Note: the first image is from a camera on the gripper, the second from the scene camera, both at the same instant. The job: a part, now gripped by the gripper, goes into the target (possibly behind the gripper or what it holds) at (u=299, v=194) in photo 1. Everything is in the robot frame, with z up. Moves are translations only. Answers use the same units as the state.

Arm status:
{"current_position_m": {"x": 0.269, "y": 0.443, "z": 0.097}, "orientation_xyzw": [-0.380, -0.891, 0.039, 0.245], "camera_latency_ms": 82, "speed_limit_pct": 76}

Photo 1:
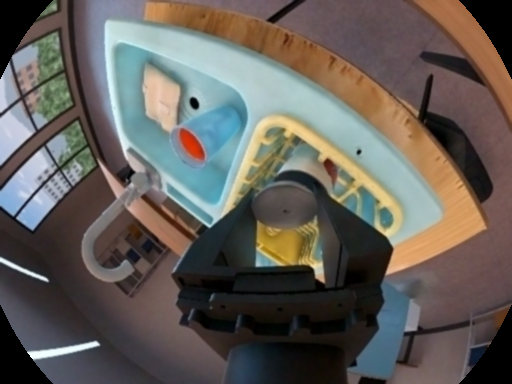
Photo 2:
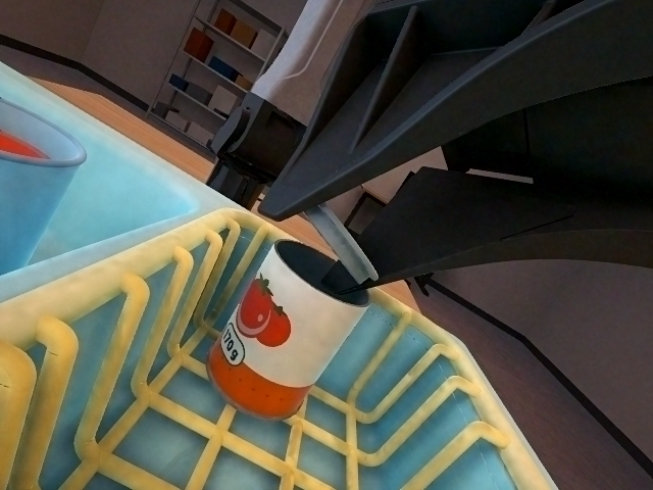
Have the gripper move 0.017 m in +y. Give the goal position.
{"x": 0.269, "y": 0.460, "z": 0.097}
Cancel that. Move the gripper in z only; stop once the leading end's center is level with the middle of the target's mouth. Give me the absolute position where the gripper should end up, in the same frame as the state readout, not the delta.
{"x": 0.269, "y": 0.443, "z": 0.085}
